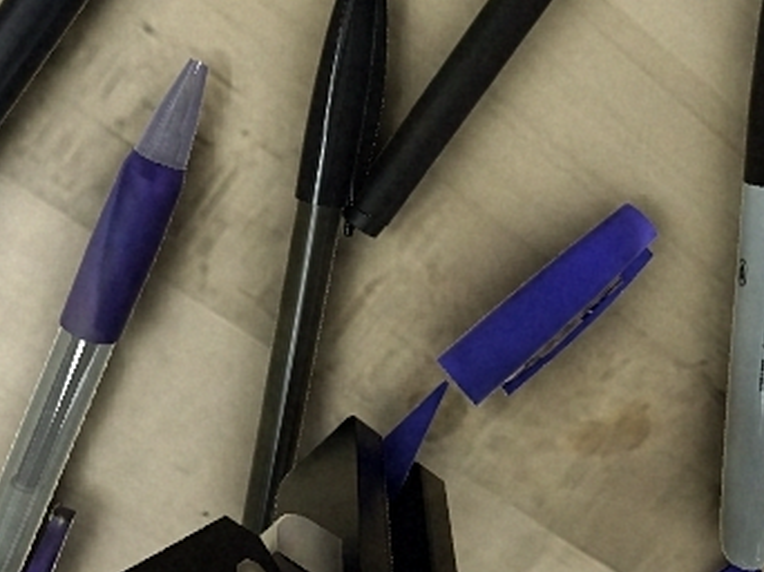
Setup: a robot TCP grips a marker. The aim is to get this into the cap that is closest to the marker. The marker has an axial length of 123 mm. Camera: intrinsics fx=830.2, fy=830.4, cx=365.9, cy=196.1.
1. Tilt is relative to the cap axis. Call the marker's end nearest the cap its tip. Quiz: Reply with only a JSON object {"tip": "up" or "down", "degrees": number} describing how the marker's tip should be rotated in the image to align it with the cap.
{"tip": "down", "degrees": 13}
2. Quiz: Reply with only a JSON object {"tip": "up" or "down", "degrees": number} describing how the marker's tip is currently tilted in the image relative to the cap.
{"tip": "up", "degrees": 13}
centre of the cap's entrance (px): [456, 382]
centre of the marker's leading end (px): [447, 381]
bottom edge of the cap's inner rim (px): [472, 402]
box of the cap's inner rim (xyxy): [439, 364, 472, 401]
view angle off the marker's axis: 89°
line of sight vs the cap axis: 90°
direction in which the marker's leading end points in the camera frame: [0.60, -0.79, 0.13]
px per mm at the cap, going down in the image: 5.4
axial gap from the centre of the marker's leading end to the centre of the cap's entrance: 1.1 mm
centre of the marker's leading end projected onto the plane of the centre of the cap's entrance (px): [451, 377]
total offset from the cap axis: 9.5 mm
